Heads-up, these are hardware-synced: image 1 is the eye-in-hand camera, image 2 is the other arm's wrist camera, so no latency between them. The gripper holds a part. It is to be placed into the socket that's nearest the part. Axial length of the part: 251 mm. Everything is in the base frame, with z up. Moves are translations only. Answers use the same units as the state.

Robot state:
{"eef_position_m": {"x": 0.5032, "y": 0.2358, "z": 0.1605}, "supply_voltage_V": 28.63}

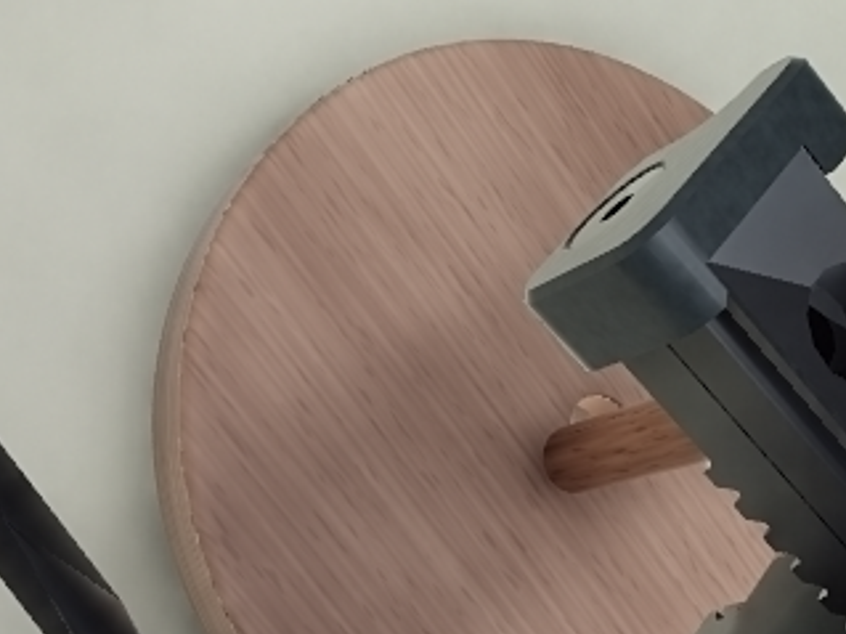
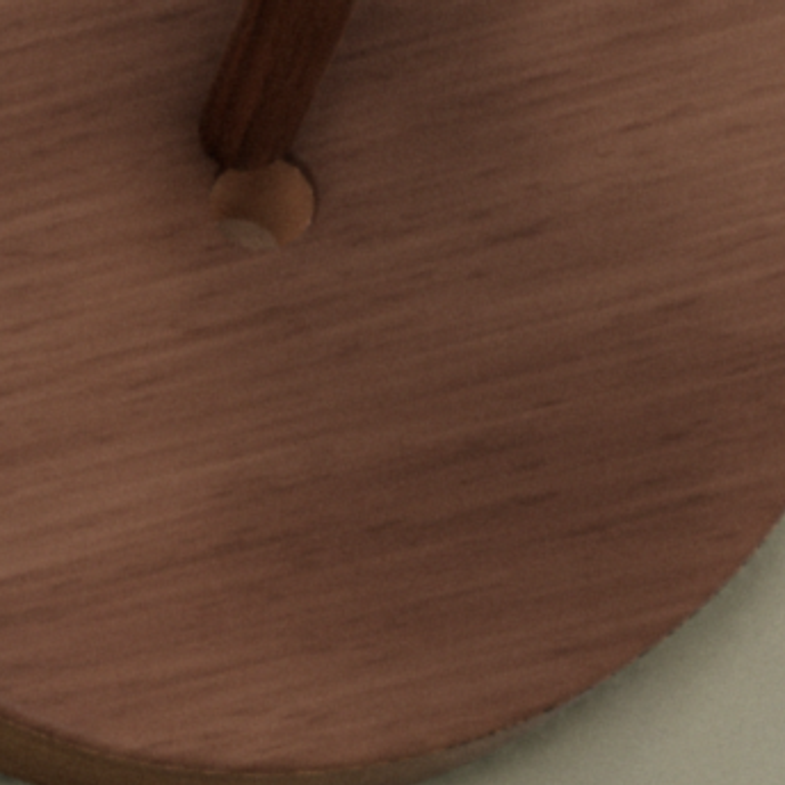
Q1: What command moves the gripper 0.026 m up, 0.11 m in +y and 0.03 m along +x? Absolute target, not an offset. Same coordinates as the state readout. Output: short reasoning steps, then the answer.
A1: Now at {"x": 0.5032, "y": 0.2358, "z": 0.1605}
Move by {"x": 0.0300, "y": 0.1100, "z": 0.0260}
x: 0.5032 + 0.0300 = 0.5332
y: 0.2358 + 0.1100 = 0.3458
z: 0.1605 + 0.0260 = 0.1865
So: {"x": 0.5332, "y": 0.3458, "z": 0.1865}
